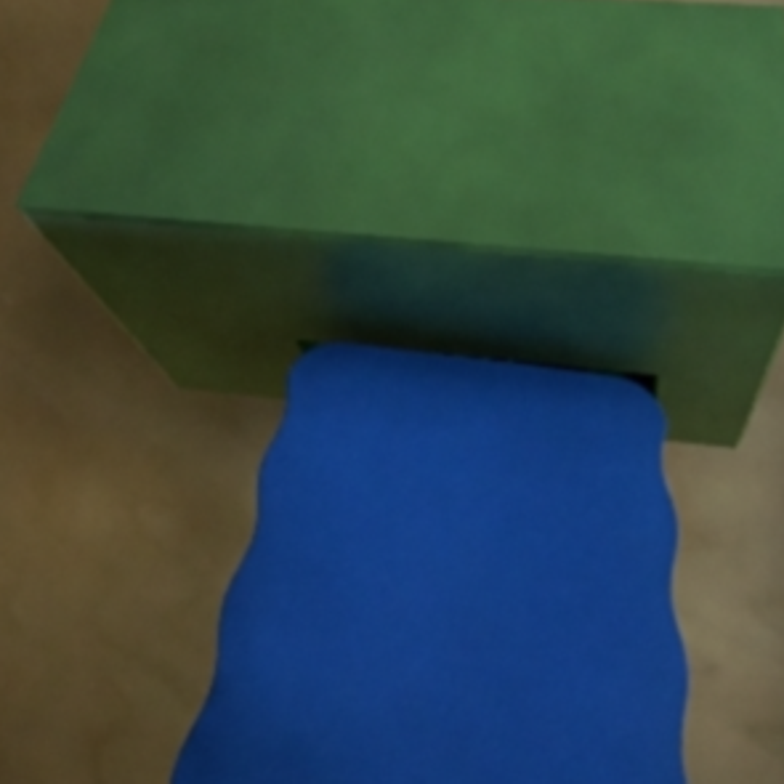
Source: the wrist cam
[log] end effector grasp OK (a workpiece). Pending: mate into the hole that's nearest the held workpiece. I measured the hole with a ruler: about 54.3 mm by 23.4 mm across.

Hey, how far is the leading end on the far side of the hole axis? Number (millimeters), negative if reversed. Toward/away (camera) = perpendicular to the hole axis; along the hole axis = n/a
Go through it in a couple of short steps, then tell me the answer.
Leading end at (477, 403), hole at (480, 385)
Gap along the axis ≈ 4.6 mm
Pushed straight in, it lands at (481, 372)
Its miss has a component of 12.7 px toward the camera
Scale that way ≈ 2.27 px/mm
Offset = 12.7 / 2.27 = 5.6 mm
Answer: -5.6

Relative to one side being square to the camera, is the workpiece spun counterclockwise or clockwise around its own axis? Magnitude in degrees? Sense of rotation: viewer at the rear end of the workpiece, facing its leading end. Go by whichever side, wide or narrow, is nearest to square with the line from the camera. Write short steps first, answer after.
Across its leading end, its midline runs from (320, 382) to (636, 425)
Square to the camera, that would run from (320, 383) to (636, 424)
So it's rolled about 1° clockwise
Answer: clockwise, 1°

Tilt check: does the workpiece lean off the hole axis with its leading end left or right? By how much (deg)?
left, 1°

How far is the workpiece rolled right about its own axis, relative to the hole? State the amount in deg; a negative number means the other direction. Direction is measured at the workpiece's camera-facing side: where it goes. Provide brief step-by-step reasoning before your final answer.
Across its leading end, its midline runs from (320, 382) to (636, 425)
Matched to the hole, that would run from (321, 394) to (638, 413)
So it's rolled about 7° right
Answer: +7

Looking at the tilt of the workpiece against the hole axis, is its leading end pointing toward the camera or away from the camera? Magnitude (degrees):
away, 18°

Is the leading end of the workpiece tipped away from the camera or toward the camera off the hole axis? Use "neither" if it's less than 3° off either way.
away

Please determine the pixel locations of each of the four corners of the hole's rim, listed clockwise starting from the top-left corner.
(294, 339), (664, 375), (654, 428), (325, 393)

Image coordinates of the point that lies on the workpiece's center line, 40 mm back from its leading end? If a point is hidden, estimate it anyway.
(443, 709)

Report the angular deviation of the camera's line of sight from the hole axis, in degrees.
71°

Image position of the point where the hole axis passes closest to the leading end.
(476, 415)
